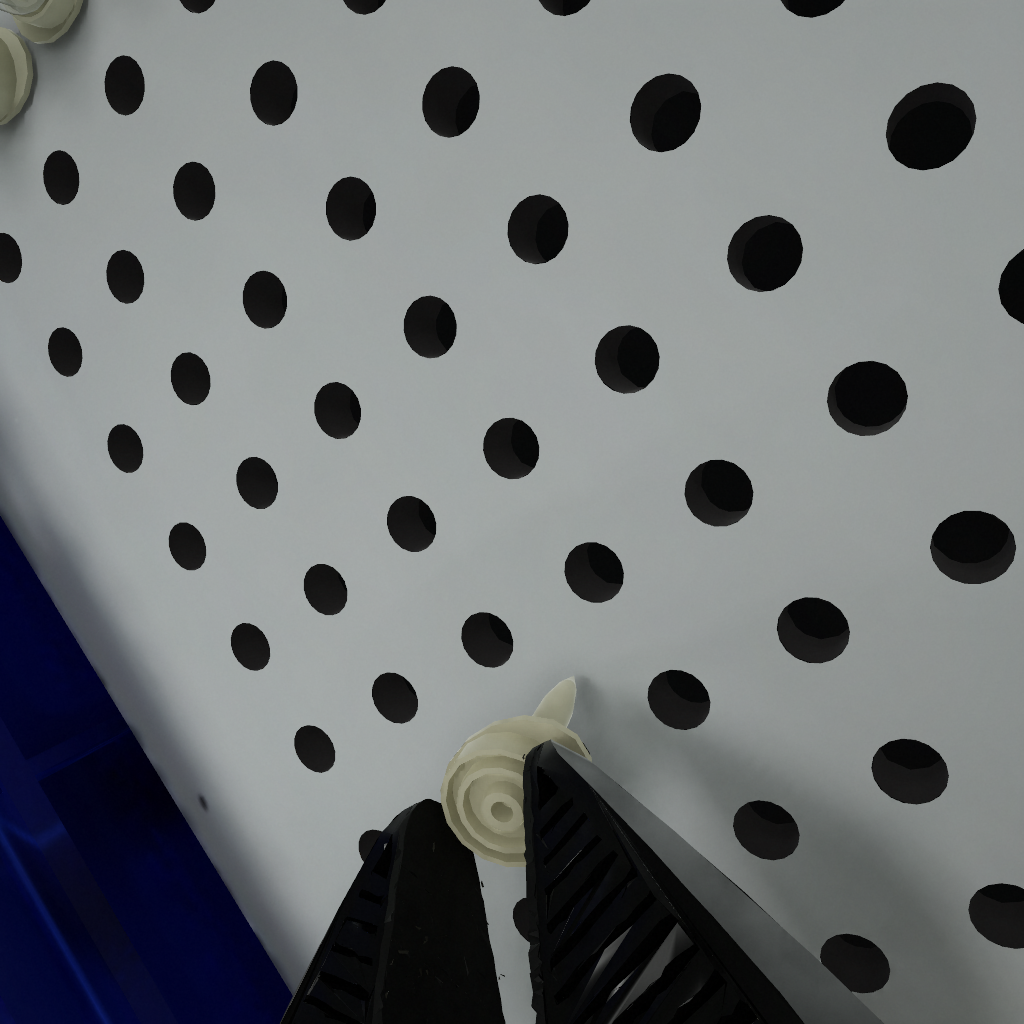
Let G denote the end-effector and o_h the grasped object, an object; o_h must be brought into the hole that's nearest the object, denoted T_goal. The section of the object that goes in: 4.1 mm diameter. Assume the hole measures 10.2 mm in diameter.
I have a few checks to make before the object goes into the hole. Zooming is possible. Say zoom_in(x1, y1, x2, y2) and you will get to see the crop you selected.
zoom_in(410, 500, 770, 860)
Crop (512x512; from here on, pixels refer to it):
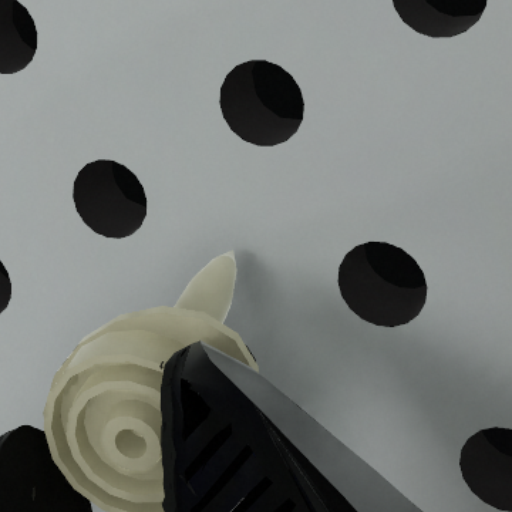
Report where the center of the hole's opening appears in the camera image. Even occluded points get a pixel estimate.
(261, 103)
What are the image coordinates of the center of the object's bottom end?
(233, 249)
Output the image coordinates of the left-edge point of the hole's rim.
(219, 97)
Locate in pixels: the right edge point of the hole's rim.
(304, 109)
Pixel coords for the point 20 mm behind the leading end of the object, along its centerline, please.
(187, 336)
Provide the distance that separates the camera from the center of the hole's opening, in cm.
14.3 cm
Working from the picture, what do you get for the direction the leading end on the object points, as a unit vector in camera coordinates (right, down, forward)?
[0.30, -0.27, 0.92]
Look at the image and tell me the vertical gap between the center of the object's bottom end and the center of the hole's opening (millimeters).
2.9
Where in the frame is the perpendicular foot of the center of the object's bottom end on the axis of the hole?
(252, 110)
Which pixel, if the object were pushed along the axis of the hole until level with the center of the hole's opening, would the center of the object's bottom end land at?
(242, 240)
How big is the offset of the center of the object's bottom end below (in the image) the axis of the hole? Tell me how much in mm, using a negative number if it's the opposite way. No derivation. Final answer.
17.1
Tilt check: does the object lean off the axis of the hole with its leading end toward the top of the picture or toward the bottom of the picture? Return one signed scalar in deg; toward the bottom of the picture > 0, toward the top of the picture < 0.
-3
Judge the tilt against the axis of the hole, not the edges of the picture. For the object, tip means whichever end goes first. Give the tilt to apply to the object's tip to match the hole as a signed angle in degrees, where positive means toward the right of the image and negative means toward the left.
+8°
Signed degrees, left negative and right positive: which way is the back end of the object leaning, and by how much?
+8°
